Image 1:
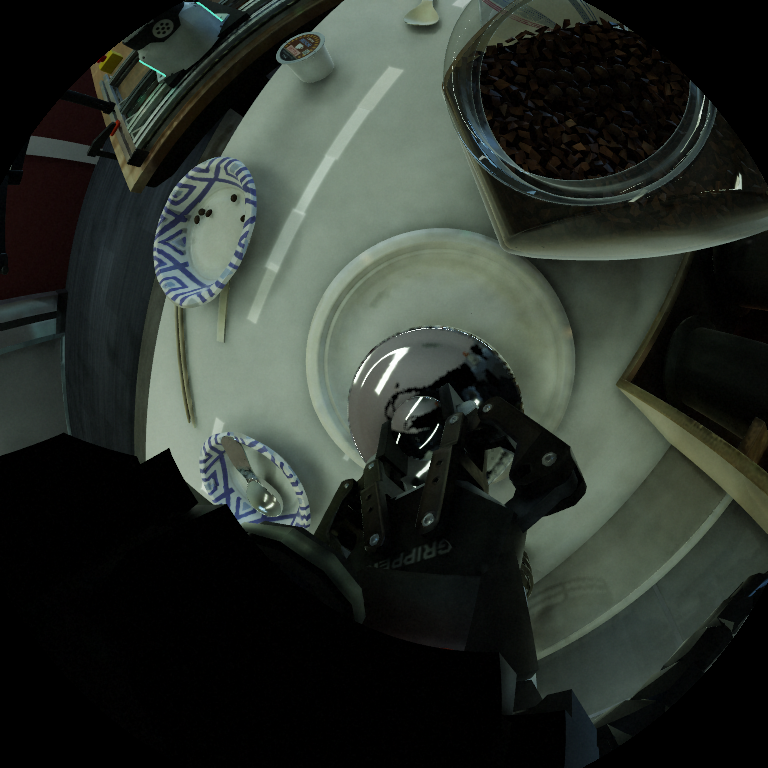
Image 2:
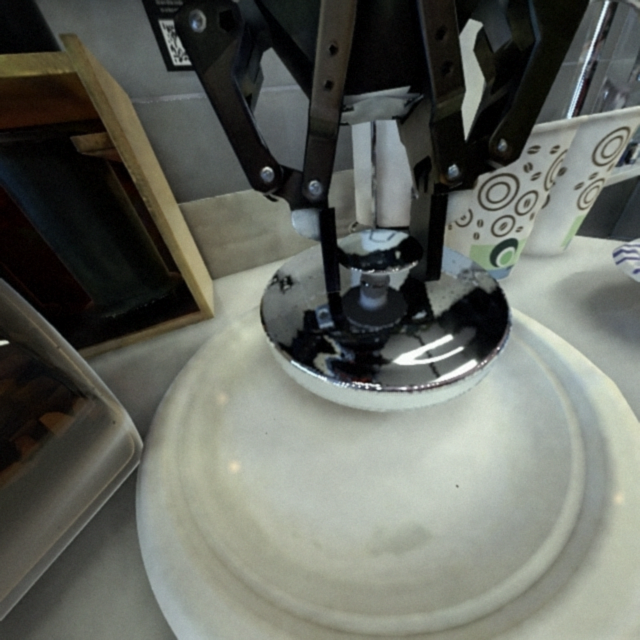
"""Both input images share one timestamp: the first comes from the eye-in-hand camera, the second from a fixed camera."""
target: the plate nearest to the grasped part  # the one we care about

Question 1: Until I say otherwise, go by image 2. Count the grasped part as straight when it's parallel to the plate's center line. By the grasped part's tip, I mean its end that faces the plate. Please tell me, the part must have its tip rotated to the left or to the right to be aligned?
To the right.
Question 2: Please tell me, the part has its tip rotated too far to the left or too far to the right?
Too far to the left.
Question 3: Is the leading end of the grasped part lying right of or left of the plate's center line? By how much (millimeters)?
Right, 15.4 mm
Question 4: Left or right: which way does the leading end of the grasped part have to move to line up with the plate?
Left
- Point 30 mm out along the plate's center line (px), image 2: x=344, y=313
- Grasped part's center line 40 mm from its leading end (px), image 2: x=377, y=244
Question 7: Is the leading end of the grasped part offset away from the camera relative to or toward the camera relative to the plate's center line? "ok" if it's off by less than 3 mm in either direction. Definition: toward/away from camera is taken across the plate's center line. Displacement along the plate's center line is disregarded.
Away
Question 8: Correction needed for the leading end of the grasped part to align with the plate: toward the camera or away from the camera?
Toward
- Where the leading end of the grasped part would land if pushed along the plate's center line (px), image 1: x=435, y=405
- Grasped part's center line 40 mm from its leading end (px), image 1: x=422, y=430
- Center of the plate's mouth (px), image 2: x=349, y=356
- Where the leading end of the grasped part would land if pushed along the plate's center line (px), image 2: x=373, y=332
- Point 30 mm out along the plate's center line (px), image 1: x=440, y=385
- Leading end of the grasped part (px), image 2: x=372, y=306
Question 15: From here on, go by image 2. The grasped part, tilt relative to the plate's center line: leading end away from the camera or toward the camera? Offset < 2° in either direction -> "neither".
Away
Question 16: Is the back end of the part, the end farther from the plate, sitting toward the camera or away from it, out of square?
Toward the camera
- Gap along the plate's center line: 20.3 mm
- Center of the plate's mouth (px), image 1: x=440, y=374
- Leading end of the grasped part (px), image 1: x=434, y=414
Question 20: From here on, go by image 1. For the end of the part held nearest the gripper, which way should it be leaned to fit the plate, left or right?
right
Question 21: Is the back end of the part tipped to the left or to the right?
left
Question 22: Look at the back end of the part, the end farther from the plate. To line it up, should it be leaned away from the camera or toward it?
Away
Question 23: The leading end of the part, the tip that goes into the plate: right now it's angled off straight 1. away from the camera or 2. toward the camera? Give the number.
1
